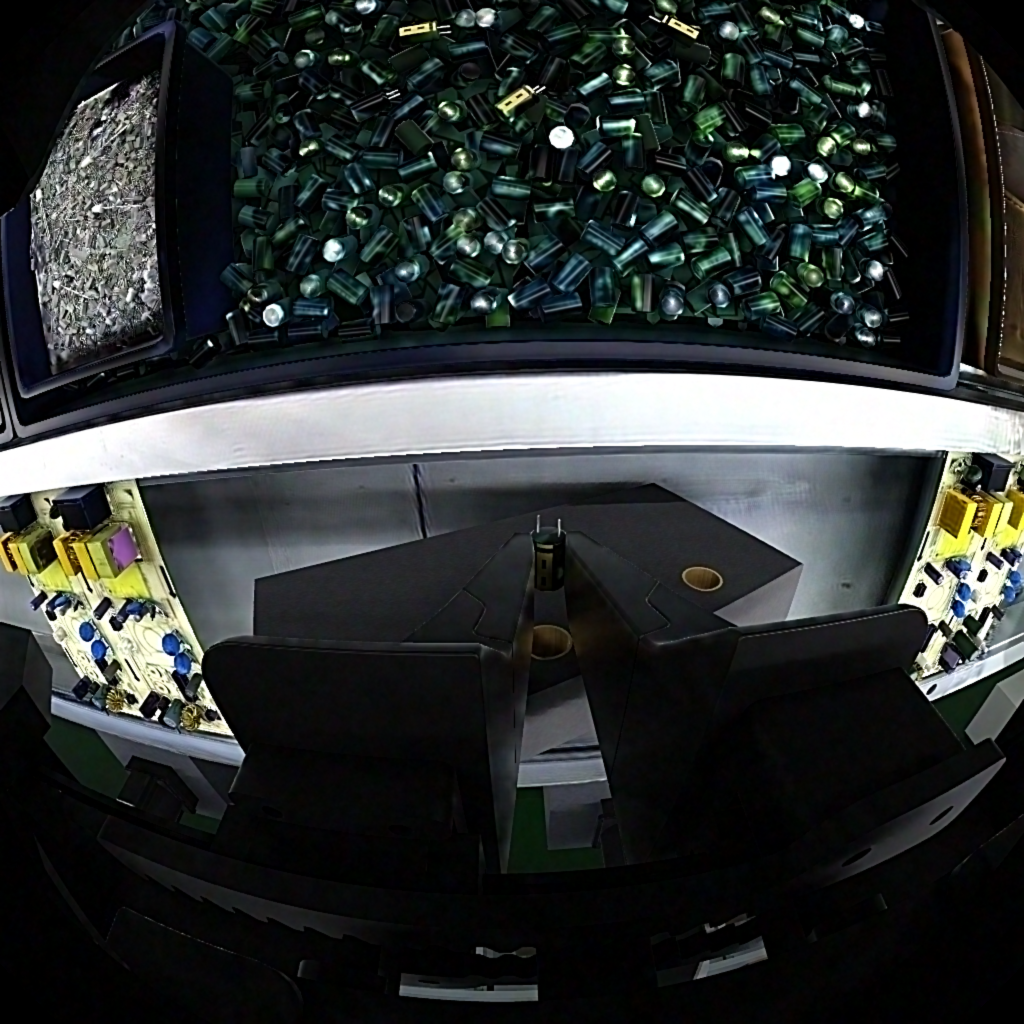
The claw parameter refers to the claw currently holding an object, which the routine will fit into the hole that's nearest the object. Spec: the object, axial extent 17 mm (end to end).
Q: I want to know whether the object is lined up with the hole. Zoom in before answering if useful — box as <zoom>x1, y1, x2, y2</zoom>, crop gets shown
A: <zoom>430, 490, 630, 690</zoom>
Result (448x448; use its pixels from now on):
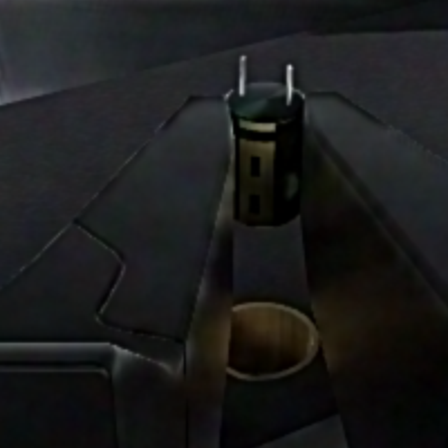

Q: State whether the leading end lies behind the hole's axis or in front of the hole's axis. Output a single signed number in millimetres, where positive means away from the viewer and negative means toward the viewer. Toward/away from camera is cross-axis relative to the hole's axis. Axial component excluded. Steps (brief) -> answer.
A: Leading end at x=263, y=208, hole at x=261, y=339
Gap along the axis ≈ 14.8 mm
Pushed straight in, it lands at x=261, y=314
Its miss has a component of 25.7 px away from the viewer
Scale that way ≈ 5.76 px/mm
Offset = 25.7 / 5.76 = 4.5 mm
Final answer: +4.5

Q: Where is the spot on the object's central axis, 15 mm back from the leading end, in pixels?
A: x=265, y=83

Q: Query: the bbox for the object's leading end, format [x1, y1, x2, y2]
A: [224, 187, 302, 231]

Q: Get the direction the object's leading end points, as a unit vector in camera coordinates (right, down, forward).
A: [0.02, 0.90, 0.43]

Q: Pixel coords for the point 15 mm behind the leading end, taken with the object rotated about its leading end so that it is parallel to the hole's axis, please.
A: x=264, y=83
